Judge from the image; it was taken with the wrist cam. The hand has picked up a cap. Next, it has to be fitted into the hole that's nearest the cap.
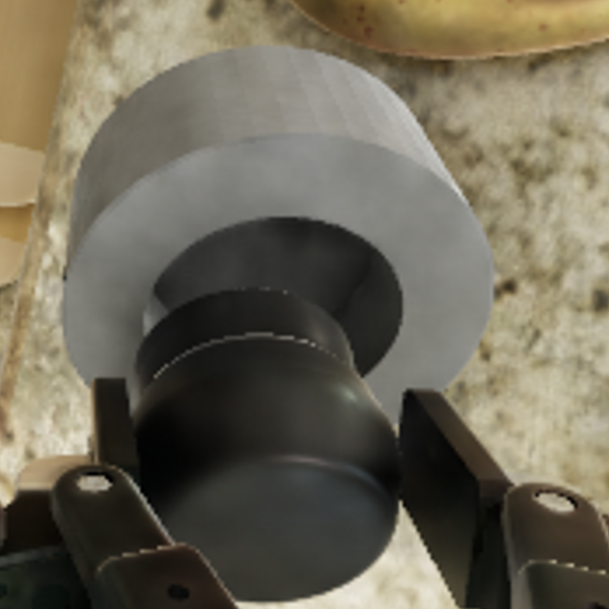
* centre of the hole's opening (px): [271, 322]
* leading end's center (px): [241, 372]
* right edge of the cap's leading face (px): [351, 354]
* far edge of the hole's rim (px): [286, 408]
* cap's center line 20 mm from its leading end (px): [254, 441]
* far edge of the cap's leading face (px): [256, 444]
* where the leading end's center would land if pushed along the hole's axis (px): [237, 345]

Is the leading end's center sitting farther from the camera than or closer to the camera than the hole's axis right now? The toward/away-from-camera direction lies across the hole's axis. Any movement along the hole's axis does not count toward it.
farther

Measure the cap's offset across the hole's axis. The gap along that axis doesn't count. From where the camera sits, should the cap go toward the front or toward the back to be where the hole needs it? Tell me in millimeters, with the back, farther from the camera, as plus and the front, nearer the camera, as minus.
-5.3 mm

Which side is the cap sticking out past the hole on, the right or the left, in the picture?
left

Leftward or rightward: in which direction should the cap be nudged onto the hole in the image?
Rightward

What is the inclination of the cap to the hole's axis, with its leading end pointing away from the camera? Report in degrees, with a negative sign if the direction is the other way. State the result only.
+1
